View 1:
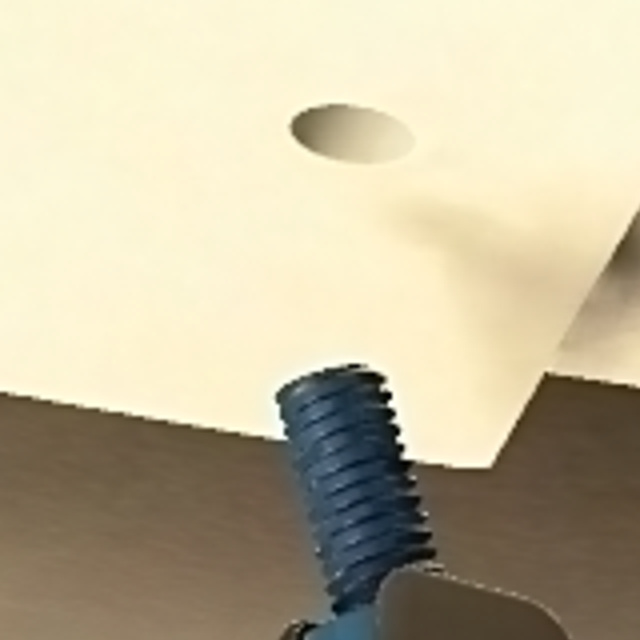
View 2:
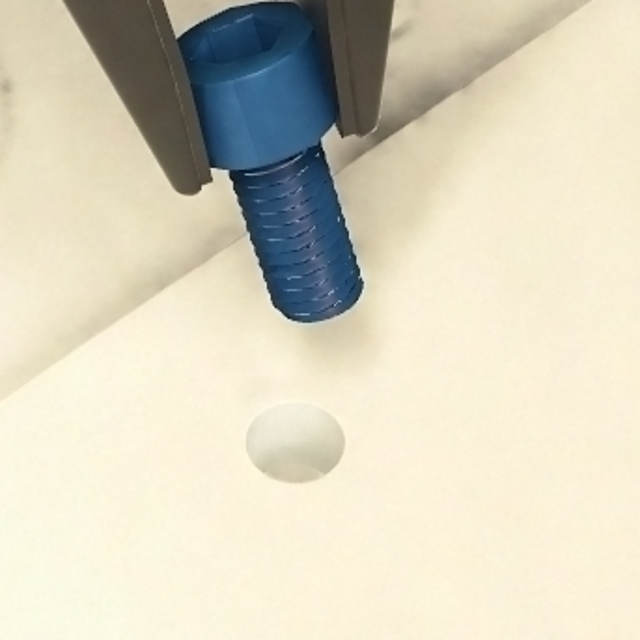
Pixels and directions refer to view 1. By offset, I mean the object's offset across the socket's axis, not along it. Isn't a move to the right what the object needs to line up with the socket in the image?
No
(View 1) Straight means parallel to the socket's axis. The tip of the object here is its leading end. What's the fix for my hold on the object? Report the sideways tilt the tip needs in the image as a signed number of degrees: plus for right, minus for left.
23°
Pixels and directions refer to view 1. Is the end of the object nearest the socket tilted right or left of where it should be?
left
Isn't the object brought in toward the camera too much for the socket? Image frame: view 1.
No
